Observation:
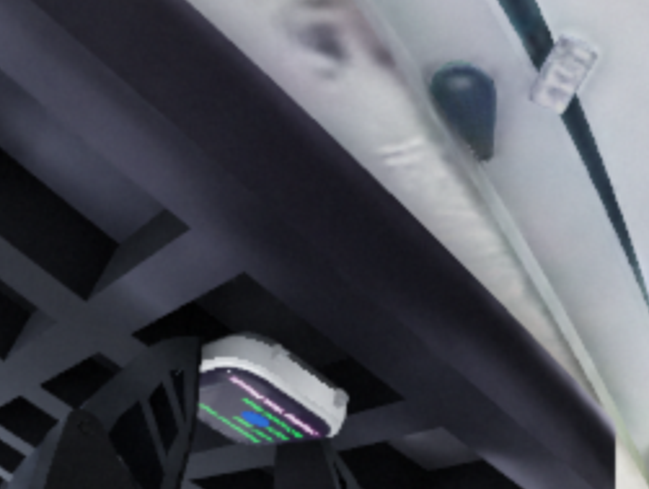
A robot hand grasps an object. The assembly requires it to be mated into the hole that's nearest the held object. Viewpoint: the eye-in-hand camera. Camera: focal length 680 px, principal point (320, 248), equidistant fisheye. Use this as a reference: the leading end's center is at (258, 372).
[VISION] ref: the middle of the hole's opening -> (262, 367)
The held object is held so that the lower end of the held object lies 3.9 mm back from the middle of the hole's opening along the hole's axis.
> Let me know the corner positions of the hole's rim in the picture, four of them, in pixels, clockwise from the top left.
(129, 333), (244, 270), (407, 399), (275, 434)
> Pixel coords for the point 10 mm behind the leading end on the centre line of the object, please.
(244, 406)
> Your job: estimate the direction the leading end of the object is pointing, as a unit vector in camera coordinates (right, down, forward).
[0.31, -0.75, 0.58]
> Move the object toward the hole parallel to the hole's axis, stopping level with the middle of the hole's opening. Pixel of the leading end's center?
(263, 360)
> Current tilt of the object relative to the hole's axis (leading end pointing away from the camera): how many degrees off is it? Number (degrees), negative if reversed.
-5.0
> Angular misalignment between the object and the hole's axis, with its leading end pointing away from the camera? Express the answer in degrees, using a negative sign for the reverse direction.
-5.0
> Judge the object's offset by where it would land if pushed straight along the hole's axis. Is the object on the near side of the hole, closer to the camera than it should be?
Yes
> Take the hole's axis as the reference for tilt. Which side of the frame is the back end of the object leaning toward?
Left
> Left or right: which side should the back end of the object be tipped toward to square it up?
Right
